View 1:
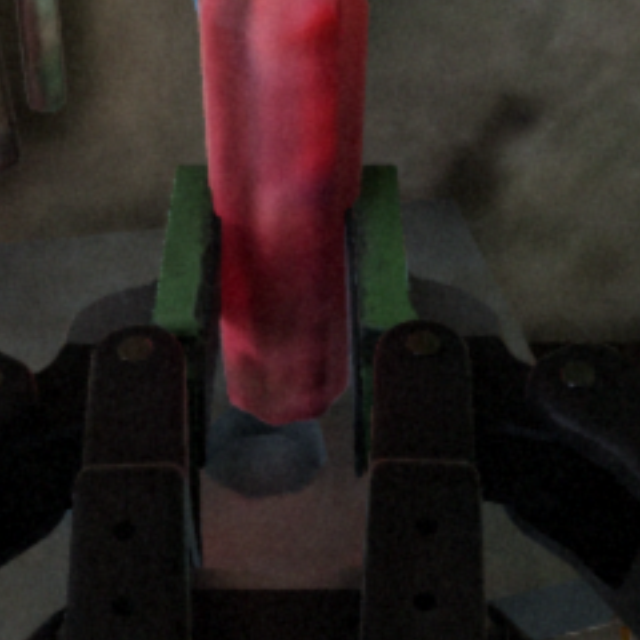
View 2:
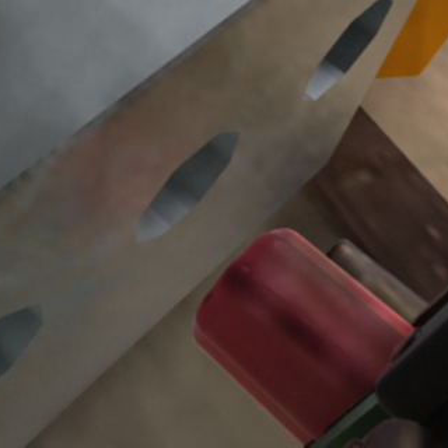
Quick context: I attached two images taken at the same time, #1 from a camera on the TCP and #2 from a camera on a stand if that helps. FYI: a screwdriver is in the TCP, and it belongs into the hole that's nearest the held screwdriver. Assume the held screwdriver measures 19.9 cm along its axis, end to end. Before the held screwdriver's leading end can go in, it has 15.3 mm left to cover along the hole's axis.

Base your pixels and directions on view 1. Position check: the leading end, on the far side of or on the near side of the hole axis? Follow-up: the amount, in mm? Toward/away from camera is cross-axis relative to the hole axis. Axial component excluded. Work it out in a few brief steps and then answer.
View 1: leading end at [286, 382], hole at [263, 448]
View 2: leading end at [232, 276], hole at [188, 187]
Let g be the gap along the axis, d the offset away from view 1's camera, and s the offset to the right in view 1
s ≈ 4.7 mm
In view 1 it looks 12.2 mm out along the axis: 0.63 g + 0.78 d - 0.01 s = 12.2
In view 2 it looks 14.8 mm out along the axis: 0.97 g + 0.21 d - 0.14 s = 14.8
Solving: g = 15.2 mm, d = 3.4 mm
=> 3.4 mm to the far side

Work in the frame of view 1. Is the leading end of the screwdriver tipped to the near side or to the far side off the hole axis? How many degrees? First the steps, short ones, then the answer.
If it were straight, the screwdriver would be seen about 43° from end-on
It's seen about 40° from end-on
Its tail end leans 43 - 40 = 3° to the near side, so its leading end points to the far side
=> 3° to the far side

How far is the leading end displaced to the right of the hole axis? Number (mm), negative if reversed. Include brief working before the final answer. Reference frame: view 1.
Leading end at [286, 382], hole at [263, 448]
Gap along the axis ≈ 15.3 mm
Pushed straight in, it lands at [287, 434]
Its miss has a component of 24.1 px right
Scale that way ≈ 5.08 px/mm
Offset = 24.1 / 5.08 = 4.7 mm
=> 4.7

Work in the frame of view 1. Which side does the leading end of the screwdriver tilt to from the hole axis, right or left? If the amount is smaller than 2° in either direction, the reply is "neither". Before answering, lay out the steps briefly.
Leading end at [286, 382]
50 mm back along its center line: [281, 173]
If it were straight, that would be at [285, 163]
The difference has a component of 4.4 px left
At about 6.45 px/mm, that's 4.4 / 6.45 = 0.7 mm
Its tail end leans asin(0.7 / 50) = 1° that way, so its leading end points right
=> neither
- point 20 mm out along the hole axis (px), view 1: [260, 379]
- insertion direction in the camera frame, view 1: [-0.01, 0.85, 0.53]
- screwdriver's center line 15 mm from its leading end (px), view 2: [306, 341]
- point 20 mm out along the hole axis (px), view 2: [278, 270]
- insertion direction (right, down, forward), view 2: [-0.69, -0.63, 0.36]
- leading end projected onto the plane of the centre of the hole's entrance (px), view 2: [164, 213]
